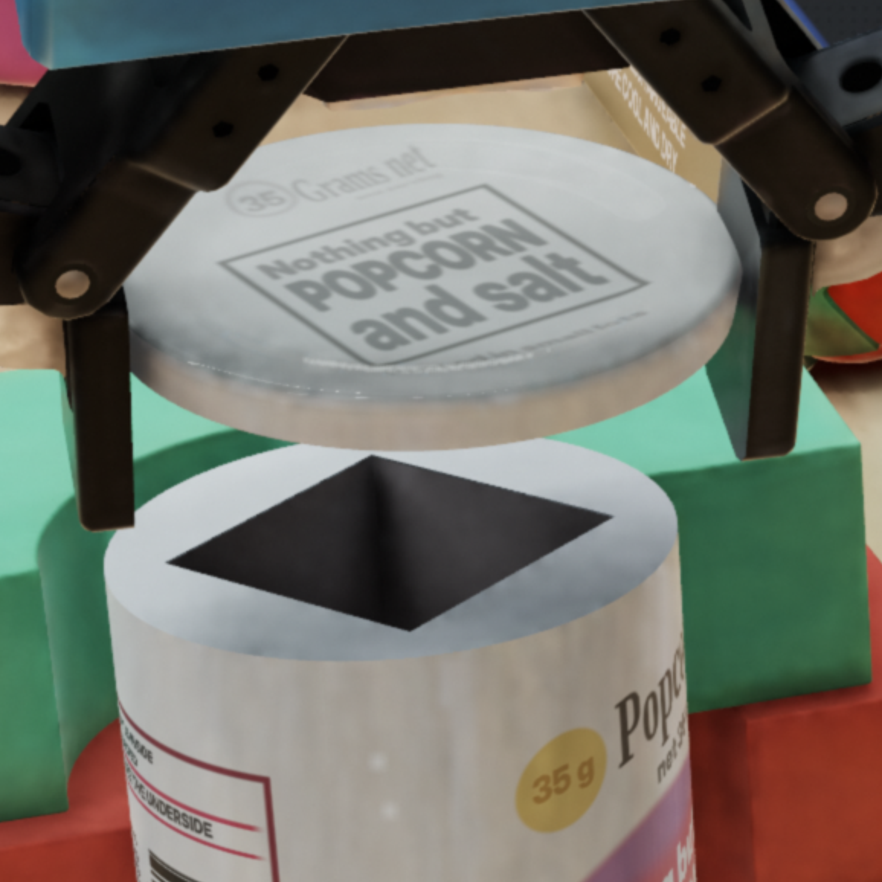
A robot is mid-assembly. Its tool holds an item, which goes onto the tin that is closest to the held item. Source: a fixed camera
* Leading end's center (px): (420, 306)
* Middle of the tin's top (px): (389, 537)
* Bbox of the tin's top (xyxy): [105, 425, 677, 661]
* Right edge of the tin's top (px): (678, 513)
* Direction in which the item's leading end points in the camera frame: [0.03, 0.86, 0.51]
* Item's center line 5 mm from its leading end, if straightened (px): (417, 268)
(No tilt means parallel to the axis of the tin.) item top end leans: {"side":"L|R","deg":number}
{"side":"R","deg":3}
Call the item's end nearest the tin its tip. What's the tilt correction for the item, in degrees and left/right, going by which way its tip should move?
3° right
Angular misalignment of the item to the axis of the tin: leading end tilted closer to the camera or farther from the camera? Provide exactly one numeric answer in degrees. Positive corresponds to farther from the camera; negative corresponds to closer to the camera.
5
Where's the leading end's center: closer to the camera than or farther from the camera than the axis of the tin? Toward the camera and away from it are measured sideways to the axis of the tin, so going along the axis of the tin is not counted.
Closer
